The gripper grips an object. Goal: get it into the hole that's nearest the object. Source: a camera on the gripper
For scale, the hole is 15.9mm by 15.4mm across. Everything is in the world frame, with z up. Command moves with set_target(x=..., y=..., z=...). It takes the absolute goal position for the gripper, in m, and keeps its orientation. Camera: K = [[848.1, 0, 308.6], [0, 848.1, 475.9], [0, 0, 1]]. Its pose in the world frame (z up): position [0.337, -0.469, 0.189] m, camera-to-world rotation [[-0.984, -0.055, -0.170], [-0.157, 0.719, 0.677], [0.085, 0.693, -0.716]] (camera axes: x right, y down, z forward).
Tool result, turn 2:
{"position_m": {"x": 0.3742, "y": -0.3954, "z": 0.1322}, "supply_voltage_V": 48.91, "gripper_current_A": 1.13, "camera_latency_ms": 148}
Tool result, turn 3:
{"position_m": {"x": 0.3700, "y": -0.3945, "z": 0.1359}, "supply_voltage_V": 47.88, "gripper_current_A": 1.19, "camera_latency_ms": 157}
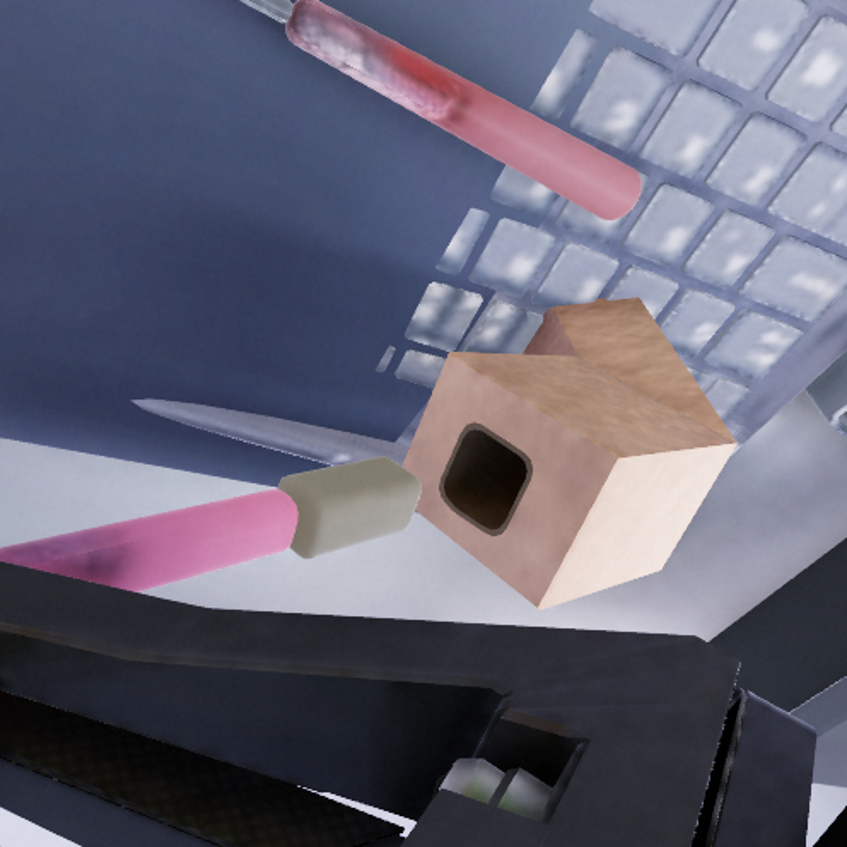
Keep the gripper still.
set_target(x=0.3700, y=-0.3945, z=0.1359)
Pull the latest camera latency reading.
157 ms
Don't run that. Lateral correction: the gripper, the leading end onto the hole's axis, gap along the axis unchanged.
set_target(x=0.3717, y=-0.3924, z=0.1341)
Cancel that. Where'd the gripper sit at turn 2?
{"x": 0.3742, "y": -0.3954, "z": 0.1322}
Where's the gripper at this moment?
{"x": 0.3700, "y": -0.3945, "z": 0.1359}
